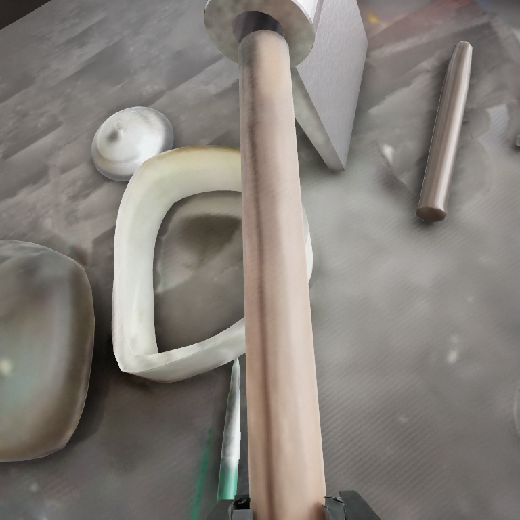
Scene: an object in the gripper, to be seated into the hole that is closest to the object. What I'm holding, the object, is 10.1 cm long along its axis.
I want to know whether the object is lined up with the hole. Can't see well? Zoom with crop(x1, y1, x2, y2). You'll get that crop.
crop(90, 0, 380, 290)
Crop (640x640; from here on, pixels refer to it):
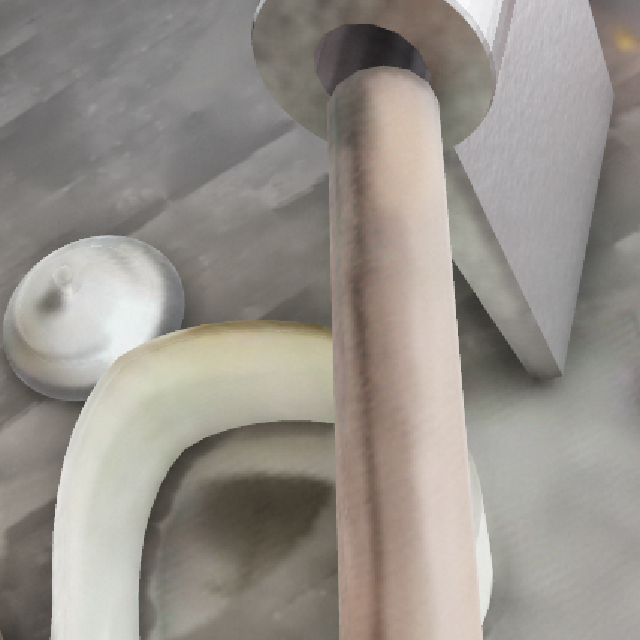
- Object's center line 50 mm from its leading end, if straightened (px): (257, 586)
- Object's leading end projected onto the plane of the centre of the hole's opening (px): (392, 77)
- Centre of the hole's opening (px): (371, 72)

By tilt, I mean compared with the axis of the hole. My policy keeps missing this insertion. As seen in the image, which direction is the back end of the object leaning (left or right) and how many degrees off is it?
Right, 13 degrees
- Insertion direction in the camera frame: [0.21, -0.93, 0.29]

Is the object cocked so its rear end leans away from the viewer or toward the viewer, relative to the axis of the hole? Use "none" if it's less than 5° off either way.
Toward

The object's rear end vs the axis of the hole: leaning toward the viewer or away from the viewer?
Toward
